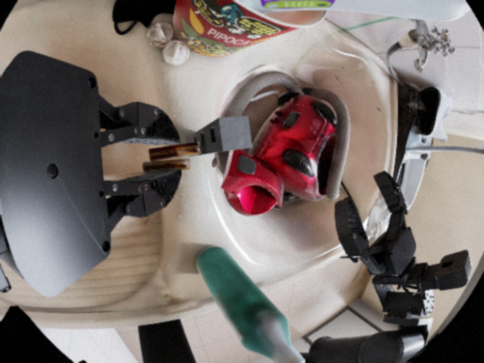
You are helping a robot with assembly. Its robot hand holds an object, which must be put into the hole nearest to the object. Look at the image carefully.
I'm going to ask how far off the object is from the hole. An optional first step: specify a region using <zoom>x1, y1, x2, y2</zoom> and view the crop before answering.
<zoom>140, 90, 240, 190</zoom>
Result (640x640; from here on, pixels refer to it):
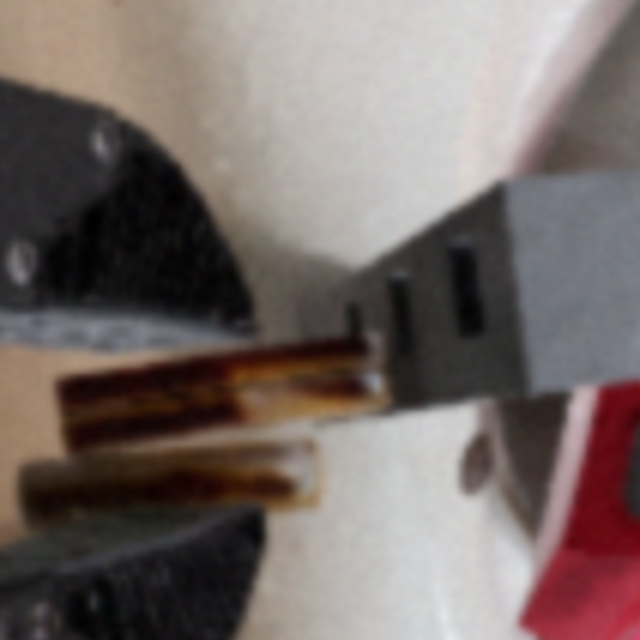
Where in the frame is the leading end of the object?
[382, 371]
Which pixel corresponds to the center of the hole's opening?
[401, 315]
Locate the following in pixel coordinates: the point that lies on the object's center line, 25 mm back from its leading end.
[233, 391]
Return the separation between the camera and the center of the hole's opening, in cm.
20.9 cm
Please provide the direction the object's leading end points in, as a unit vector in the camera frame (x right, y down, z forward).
[0.90, -0.17, 0.41]
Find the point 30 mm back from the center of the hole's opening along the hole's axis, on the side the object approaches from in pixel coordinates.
[217, 340]
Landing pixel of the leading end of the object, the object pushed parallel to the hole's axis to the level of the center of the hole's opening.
[396, 369]
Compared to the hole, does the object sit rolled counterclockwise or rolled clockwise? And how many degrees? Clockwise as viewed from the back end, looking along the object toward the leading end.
Unclear from this view: somewhere between 7° clockwise and 32° counterclockwise. I'd look again from closer, or from another side.
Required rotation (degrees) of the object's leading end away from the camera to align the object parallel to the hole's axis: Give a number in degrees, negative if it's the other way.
1
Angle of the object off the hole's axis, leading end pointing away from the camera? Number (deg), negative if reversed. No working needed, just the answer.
-1
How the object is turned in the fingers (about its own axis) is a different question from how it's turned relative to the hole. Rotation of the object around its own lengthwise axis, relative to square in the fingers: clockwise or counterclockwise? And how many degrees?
Hard to tell from this view: somewhere between 25° clockwise and 14° counterclockwise. A closer look or another angle would help.
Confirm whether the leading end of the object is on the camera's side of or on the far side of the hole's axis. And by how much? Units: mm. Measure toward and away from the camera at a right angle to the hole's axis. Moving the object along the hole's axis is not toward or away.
Can't tell exactly from this view: probably between 4.0 mm to the far side and 20.0 mm to the far side. A closer look or another angle would help.
